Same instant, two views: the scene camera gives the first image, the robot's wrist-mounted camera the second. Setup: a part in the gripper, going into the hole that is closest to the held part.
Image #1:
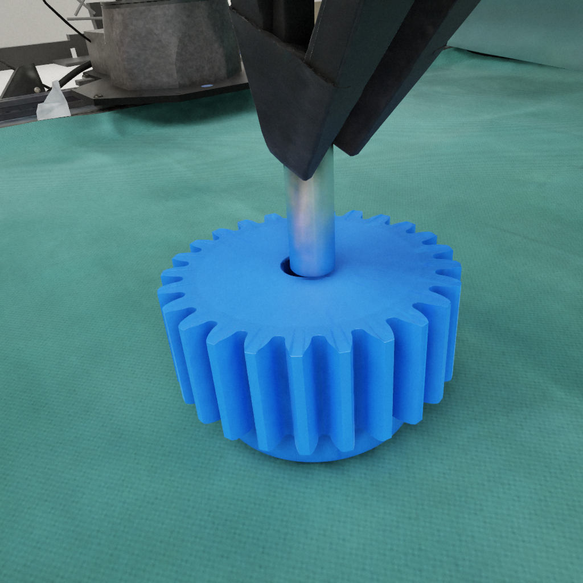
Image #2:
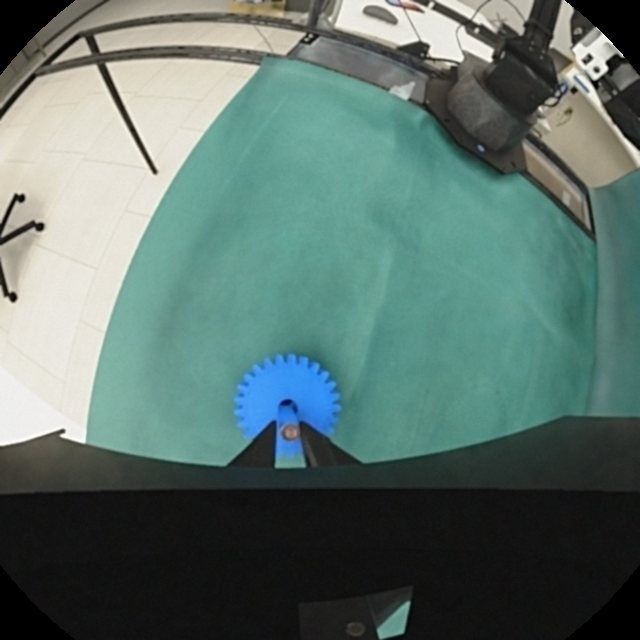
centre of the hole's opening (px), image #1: (307, 264)
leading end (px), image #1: (312, 266)
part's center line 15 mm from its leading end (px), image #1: (310, 214)
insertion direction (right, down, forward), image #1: [0.08, 0.86, 0.50]
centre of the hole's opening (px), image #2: (288, 408)
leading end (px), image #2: (285, 413)
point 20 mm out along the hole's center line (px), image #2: (289, 413)
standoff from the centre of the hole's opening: 0.9 mm
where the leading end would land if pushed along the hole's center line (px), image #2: (285, 412)
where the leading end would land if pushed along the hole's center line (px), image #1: (312, 269)

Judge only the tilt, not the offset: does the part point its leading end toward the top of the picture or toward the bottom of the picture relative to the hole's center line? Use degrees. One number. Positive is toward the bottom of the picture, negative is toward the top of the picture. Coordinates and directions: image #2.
-1

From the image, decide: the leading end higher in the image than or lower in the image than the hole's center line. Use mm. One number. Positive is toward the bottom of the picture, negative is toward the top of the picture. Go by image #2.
3.5

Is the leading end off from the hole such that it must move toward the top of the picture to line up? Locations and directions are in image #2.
yes

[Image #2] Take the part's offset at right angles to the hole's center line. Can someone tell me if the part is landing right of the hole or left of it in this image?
It's landing left of it.

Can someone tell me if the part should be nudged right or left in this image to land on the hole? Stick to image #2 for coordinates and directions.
It should be nudged right.
